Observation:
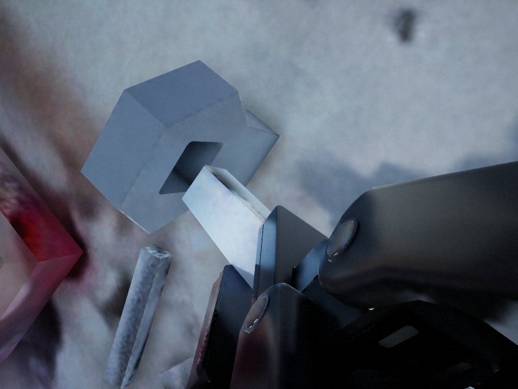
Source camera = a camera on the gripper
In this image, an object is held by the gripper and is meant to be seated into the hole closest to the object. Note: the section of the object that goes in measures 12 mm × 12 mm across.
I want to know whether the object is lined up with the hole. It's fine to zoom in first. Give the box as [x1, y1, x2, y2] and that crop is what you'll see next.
[90, 80, 320, 310]
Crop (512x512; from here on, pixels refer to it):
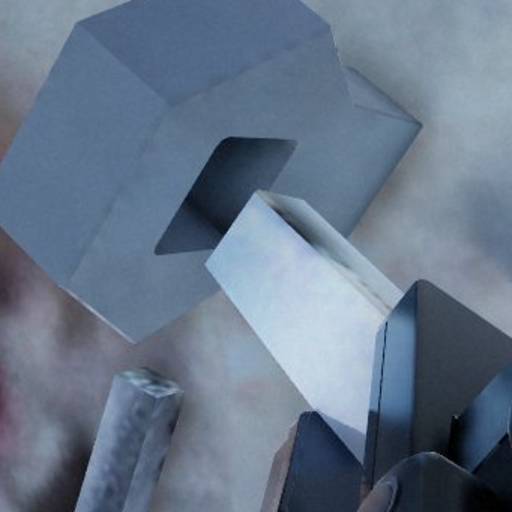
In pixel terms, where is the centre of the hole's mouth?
[228, 195]
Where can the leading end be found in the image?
[253, 229]
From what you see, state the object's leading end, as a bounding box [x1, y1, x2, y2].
[195, 187, 308, 266]
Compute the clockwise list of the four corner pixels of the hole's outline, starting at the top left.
[222, 136], [301, 139], [232, 247], [149, 256]
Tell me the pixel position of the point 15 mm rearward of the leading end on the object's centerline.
[335, 319]
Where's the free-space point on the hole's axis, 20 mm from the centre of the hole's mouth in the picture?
[346, 303]
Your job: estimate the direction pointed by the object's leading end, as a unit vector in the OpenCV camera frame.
[-0.64, -0.67, 0.37]
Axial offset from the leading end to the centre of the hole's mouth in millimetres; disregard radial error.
6.7 mm
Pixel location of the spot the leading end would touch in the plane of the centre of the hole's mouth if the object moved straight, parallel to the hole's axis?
[214, 193]
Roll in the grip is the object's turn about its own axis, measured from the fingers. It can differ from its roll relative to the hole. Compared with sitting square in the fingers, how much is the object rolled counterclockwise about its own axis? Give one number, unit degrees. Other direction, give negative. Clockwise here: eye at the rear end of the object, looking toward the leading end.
-6
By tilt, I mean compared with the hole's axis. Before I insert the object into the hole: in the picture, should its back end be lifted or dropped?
Lifted
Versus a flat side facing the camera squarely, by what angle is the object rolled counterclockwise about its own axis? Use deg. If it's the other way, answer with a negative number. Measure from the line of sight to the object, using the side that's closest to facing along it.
20
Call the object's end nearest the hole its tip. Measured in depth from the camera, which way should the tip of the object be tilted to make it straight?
Toward the camera
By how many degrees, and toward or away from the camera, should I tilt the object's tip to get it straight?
3 degrees, toward the camera.
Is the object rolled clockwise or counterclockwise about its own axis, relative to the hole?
Clockwise
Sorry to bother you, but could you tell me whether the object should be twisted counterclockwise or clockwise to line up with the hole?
Counterclockwise
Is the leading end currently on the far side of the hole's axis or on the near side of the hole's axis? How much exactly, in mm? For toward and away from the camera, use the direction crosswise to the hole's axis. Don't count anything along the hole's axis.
3.2 mm to the near side
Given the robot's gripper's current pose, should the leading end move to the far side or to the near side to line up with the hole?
Far side
